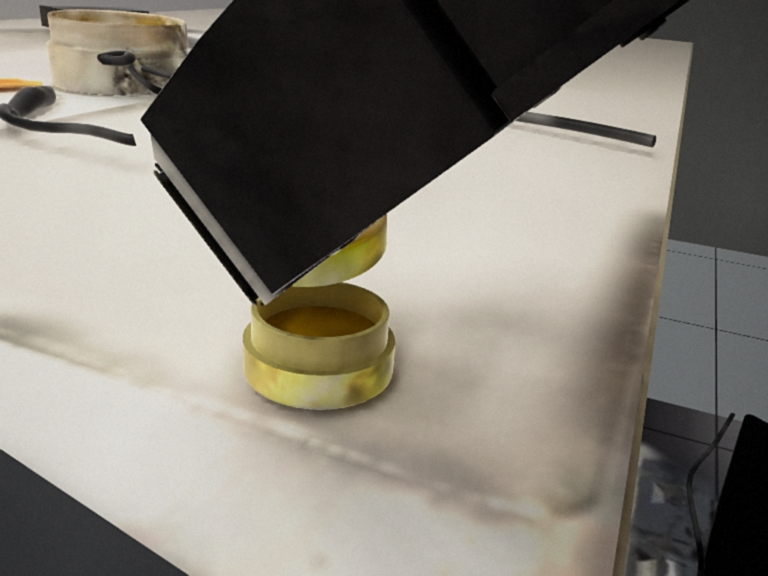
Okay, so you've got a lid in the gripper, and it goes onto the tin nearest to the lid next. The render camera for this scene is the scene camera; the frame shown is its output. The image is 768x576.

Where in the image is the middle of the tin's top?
(320, 307)
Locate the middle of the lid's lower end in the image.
(310, 242)
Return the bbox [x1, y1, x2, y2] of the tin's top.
[251, 279, 388, 339]
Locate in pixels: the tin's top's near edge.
(320, 340)
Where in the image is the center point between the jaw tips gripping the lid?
(286, 200)
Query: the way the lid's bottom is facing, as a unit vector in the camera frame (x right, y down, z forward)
[-0.01, 0.81, 0.59]
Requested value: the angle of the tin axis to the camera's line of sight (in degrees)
64
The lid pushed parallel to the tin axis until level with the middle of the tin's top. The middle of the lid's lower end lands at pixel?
(309, 292)
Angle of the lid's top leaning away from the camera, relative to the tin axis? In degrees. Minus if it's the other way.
-12
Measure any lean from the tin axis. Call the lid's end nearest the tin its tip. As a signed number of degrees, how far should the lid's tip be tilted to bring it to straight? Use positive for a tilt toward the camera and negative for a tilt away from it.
+12°
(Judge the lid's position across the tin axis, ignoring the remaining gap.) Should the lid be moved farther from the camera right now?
No
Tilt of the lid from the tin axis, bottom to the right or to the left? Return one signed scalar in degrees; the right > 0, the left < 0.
+4
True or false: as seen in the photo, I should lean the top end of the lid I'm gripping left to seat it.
False
